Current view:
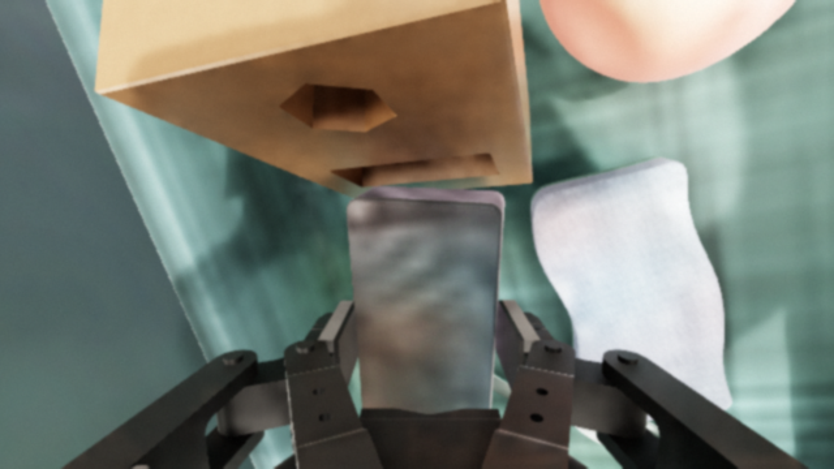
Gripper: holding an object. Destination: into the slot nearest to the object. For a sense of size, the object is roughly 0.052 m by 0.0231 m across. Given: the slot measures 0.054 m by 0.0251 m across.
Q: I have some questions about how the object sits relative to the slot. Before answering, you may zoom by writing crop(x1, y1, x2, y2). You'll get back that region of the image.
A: crop(240, 19, 690, 469)
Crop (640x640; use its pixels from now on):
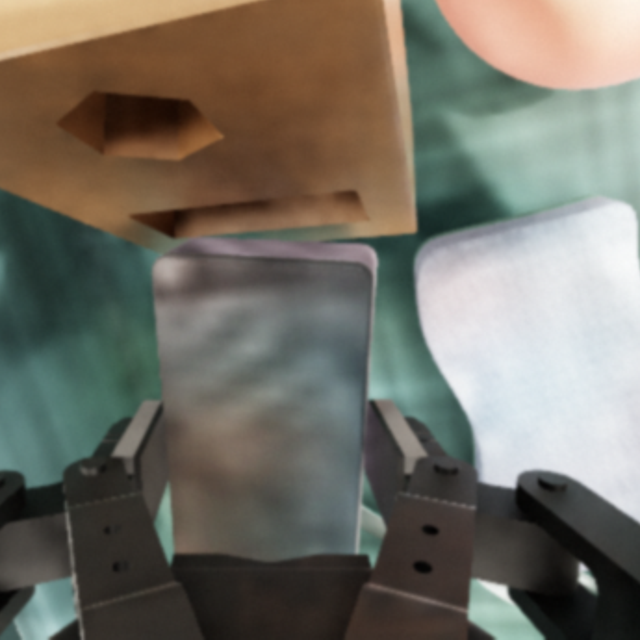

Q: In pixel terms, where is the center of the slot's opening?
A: (250, 218)

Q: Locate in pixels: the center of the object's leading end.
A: (267, 249)

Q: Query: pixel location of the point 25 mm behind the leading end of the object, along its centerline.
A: (267, 343)

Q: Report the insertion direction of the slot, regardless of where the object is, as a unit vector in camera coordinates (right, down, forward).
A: [-0.01, -0.99, 0.11]

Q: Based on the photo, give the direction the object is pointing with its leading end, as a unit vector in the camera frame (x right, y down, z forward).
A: [-0.01, -0.94, -0.33]

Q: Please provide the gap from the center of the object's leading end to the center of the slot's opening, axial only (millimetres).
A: 7.3

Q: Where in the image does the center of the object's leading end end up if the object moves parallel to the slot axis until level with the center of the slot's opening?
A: (266, 219)

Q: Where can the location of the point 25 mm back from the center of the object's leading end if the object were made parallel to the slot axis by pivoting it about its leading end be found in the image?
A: (268, 352)

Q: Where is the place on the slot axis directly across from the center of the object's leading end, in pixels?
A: (250, 247)

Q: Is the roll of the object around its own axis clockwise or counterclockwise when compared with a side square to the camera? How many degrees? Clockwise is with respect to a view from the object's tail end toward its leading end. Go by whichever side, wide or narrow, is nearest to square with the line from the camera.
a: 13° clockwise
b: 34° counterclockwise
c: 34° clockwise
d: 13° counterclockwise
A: d

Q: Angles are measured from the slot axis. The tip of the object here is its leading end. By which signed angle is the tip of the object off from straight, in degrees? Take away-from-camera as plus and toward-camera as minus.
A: -26°

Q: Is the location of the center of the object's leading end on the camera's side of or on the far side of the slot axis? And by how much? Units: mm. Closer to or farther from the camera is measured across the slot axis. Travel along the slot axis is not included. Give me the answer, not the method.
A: 1.9 mm to the far side

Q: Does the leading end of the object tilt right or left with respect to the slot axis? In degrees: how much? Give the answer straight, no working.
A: 0°
